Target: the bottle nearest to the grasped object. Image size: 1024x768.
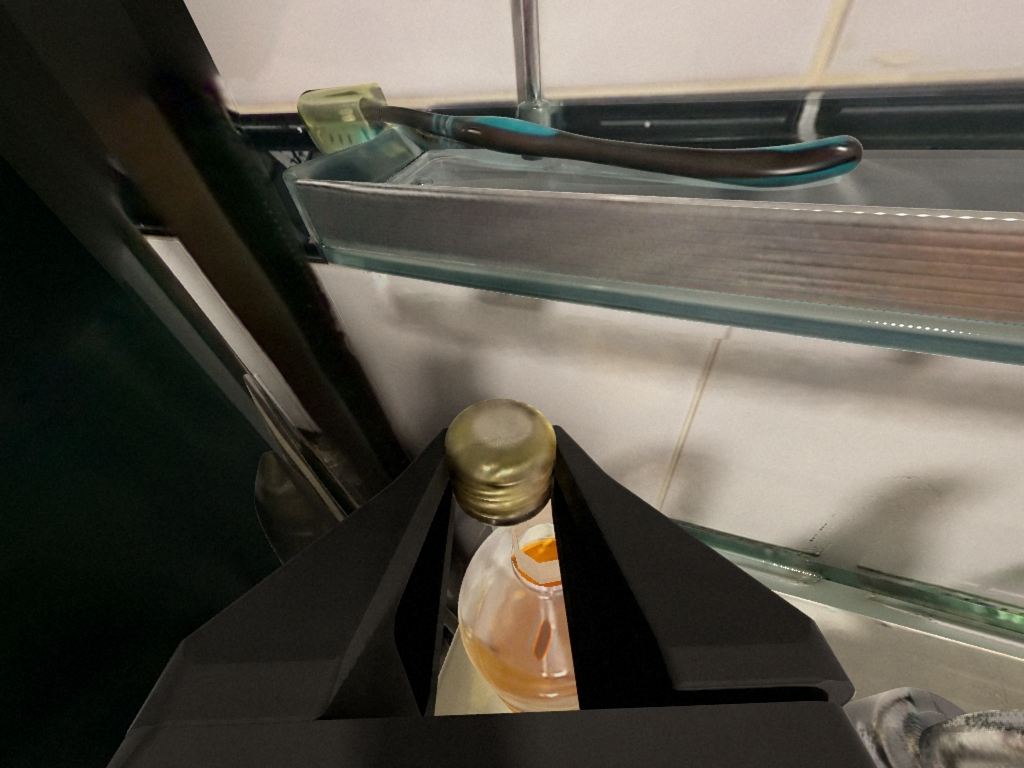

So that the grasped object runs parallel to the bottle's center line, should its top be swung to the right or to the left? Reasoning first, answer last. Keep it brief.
Leading end at (502, 477)
10 mm back along its center line: (502, 457)
If it were straight, that would be at (498, 457)
The difference has a component of 4.0 px to the right
At about 3.82 px/mm, that's 4.0 / 3.82 = 1.0 mm
Its top leans asin(1.0 / 10) = 6° that way, so its leading end points to the left
Final answer: Left

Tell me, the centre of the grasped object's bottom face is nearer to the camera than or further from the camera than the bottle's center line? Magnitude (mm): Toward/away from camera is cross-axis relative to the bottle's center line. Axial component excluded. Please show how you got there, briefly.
Leading end at (502, 477), bottle at (545, 530)
Gap along the axis ≈ 29.9 mm
Pushed straight on, it lands at (513, 525)
Its miss has a component of 10.6 px further from the camera
Scale that way ≈ 2.92 px/mm
Offset = 10.6 / 2.92 = 3.6 mm
Final answer: Further, 3.6 mm

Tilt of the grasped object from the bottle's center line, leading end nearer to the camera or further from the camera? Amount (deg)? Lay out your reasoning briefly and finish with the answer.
Leading end at (502, 477)
10 mm back along its center line: (502, 457)
If it were straight, that would be at (498, 457)
The difference has a component of 0.8 px nearer to the camera
At about 3.19 px/mm, that's 0.8 / 3.19 = 0.3 mm
Its top leans asin(0.3 / 10) = 2° that way, so its leading end points further from the camera
Final answer: Further, 2°

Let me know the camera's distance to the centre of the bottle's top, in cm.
14.0 cm

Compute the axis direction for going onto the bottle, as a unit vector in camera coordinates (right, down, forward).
[0.10, 0.70, 0.71]

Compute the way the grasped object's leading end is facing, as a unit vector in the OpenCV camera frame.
[-0.01, 0.69, 0.72]

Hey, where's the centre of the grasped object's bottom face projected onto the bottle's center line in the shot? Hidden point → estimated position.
(540, 483)
